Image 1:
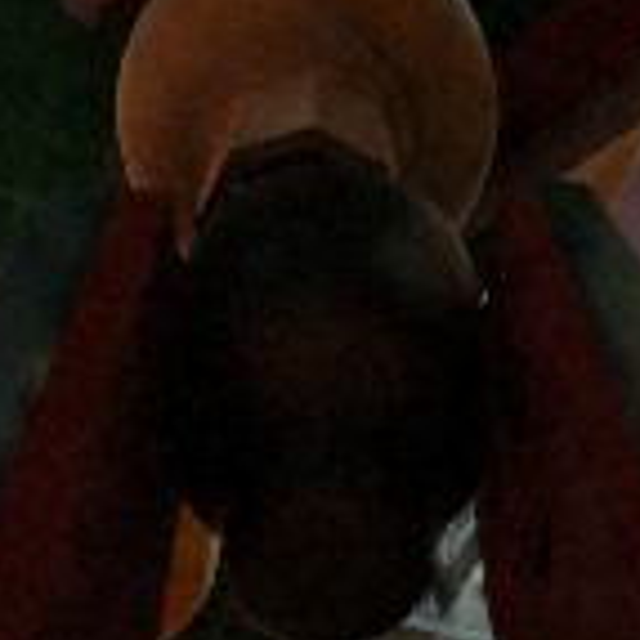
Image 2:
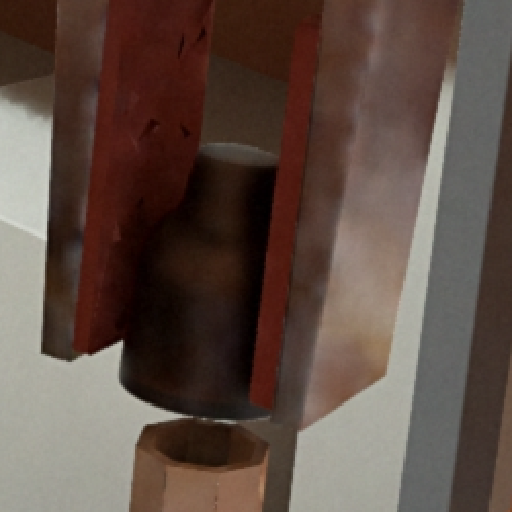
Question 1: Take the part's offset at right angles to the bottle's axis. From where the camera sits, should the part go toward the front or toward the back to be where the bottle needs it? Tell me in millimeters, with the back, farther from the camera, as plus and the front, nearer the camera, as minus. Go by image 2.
-3.1 mm
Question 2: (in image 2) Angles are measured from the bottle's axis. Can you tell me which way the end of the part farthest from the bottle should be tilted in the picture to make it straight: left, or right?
Left
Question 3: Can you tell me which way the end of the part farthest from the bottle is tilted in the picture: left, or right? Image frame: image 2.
Right
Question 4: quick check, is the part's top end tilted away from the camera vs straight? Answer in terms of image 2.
yes
